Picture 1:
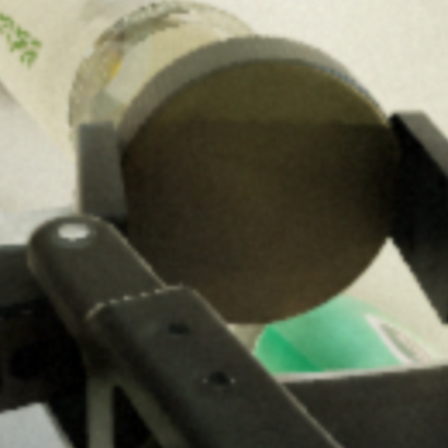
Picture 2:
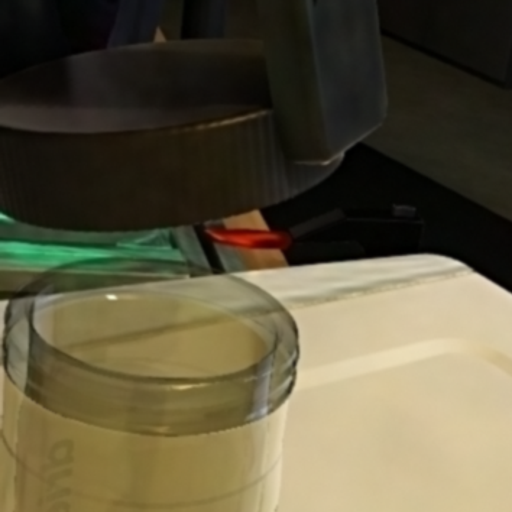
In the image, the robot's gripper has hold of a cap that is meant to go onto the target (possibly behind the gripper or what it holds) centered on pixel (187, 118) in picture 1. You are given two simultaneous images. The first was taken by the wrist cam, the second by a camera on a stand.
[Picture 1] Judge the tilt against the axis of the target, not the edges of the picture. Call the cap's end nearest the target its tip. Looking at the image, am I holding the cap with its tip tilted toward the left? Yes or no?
No
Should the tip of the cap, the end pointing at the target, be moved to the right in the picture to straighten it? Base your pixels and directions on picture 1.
No
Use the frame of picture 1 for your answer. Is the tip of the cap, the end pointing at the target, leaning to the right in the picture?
Yes
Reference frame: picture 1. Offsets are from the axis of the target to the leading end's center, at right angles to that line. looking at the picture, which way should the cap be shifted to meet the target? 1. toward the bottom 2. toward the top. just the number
2
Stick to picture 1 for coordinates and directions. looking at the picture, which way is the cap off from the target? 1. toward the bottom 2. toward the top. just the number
1
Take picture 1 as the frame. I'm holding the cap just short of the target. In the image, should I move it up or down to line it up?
up
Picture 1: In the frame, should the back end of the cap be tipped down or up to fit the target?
up
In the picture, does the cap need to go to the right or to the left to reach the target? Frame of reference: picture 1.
It needs to go to the left.
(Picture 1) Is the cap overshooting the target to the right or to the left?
right
